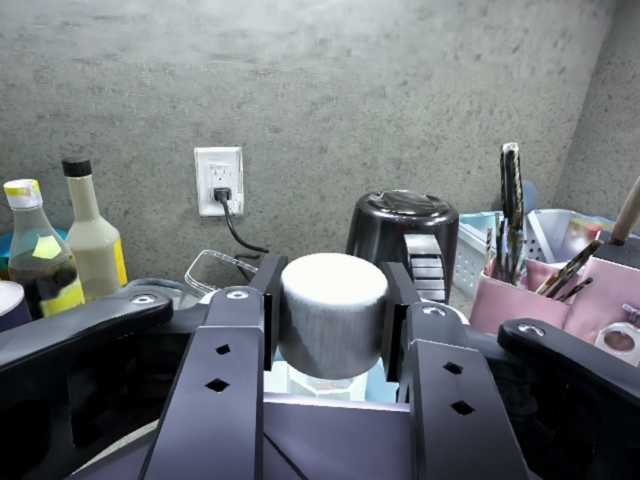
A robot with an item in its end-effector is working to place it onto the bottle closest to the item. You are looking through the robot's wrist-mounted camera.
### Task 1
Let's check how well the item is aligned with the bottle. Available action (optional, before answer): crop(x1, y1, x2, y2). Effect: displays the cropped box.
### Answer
crop(210, 230, 430, 450)
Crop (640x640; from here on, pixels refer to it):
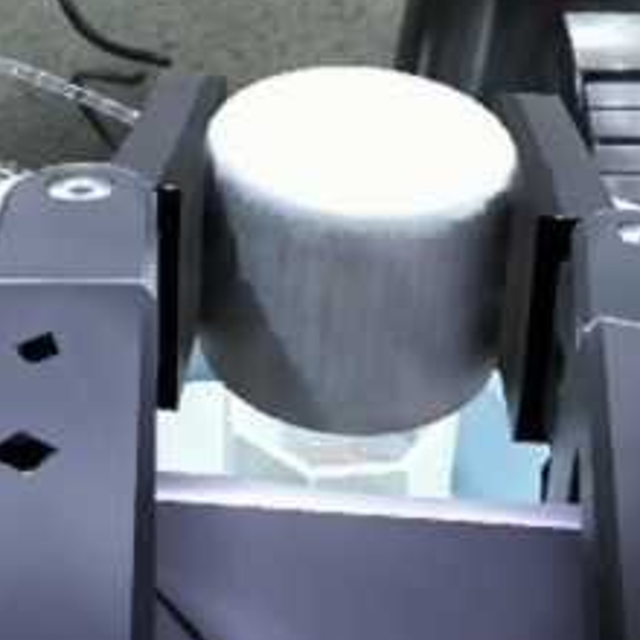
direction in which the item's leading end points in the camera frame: [-0.06, 0.91, 0.42]
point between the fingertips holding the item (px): (356, 160)
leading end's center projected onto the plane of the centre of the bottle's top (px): (341, 404)
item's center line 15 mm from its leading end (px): (357, 209)
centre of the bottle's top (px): (340, 388)
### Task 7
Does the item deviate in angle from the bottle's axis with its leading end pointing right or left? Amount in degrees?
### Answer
0°
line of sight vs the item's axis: 51°
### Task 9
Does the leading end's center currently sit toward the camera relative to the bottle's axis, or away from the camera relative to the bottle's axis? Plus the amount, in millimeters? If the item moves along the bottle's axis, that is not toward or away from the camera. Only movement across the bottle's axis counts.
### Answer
2.6 mm toward
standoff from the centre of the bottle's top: 10.6 mm
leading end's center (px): (347, 328)
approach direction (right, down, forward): [-0.05, 0.91, 0.41]
